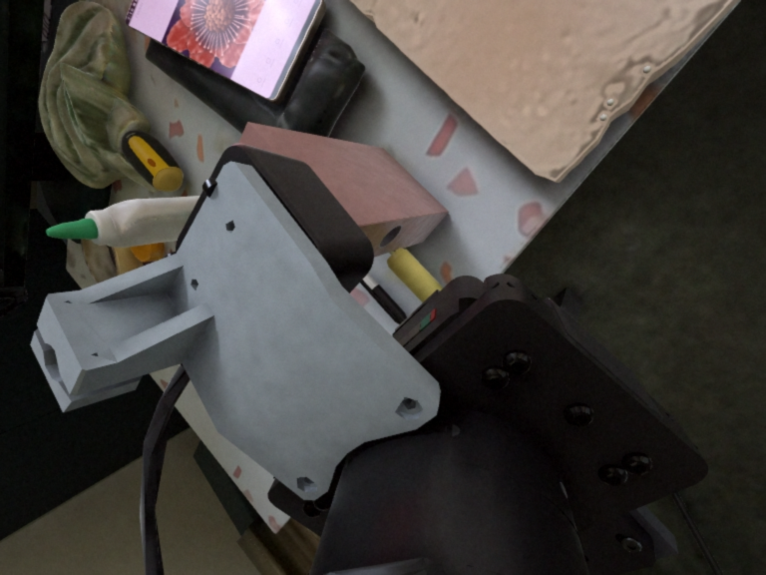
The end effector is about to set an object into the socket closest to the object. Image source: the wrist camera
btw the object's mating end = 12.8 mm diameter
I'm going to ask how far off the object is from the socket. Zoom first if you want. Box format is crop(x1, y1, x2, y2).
crop(340, 200, 450, 310)
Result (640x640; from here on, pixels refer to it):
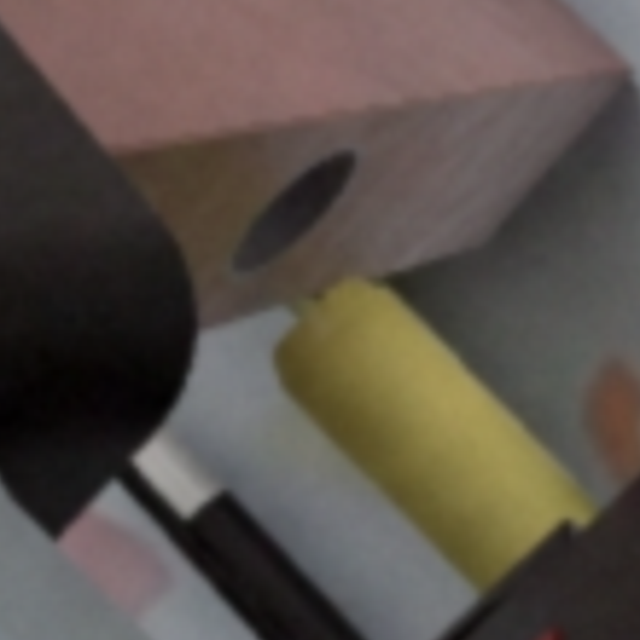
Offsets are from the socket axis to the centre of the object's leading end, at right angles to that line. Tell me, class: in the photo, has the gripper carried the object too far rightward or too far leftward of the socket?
It has carried it too far leftward.
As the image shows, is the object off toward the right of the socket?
No
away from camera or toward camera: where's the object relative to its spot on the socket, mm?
away from camera, 6 mm
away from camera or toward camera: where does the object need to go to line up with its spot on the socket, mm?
toward camera, 6 mm
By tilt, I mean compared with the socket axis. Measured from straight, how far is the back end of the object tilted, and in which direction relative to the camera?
5°, away from the camera
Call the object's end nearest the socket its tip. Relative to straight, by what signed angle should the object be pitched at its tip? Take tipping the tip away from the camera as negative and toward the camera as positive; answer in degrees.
-5°
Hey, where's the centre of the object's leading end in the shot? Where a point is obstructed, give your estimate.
[312, 317]
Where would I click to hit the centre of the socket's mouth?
[294, 213]
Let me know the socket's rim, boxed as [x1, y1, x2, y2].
[232, 150, 356, 273]
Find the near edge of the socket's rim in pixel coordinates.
[278, 194]
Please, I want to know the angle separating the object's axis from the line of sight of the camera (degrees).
81°
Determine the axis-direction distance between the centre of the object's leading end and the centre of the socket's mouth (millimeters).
6 mm
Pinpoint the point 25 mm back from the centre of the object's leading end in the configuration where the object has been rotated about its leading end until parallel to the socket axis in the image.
[509, 522]
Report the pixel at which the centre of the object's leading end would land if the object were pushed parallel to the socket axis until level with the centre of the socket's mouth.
[264, 268]
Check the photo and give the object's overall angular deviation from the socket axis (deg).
5°
